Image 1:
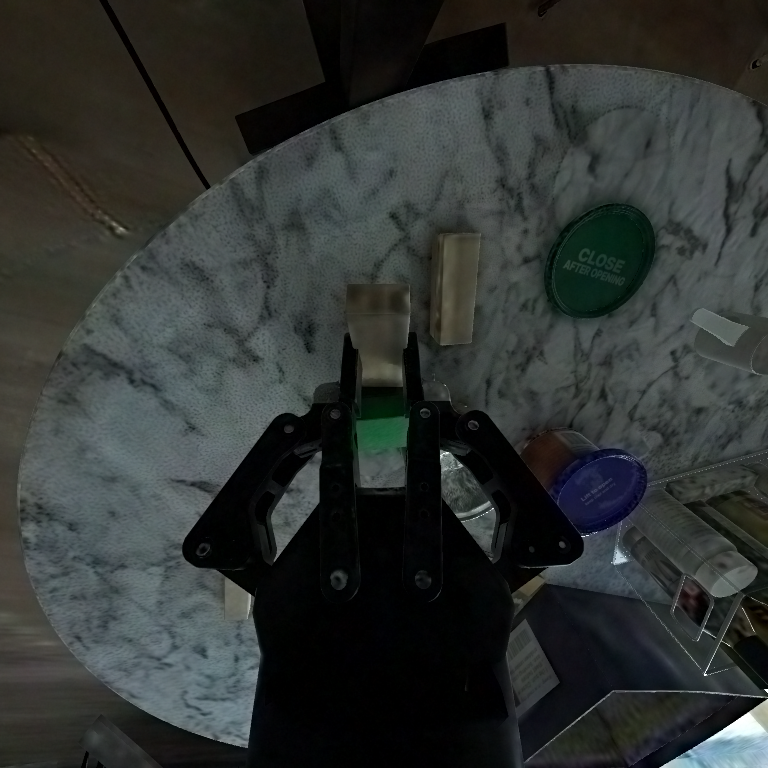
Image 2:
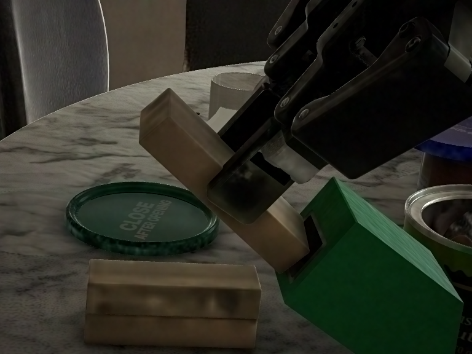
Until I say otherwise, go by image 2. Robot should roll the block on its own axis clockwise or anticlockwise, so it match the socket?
anticlockwise
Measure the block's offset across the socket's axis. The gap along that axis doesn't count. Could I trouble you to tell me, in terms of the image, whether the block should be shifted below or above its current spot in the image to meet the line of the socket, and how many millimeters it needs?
Above, 2.1 mm
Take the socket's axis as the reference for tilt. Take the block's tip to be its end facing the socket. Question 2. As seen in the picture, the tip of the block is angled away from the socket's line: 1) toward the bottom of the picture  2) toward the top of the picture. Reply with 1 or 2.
1
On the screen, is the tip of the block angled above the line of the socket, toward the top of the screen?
No
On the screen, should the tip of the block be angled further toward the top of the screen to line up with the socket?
Yes
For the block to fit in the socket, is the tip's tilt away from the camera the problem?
Yes
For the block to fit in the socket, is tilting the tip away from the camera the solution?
No
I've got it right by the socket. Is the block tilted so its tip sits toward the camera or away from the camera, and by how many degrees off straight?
Tip away from the camera, 7°
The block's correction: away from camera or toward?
Toward the camera.
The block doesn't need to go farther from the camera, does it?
No, it doesn't.
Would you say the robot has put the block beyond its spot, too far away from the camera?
Yes
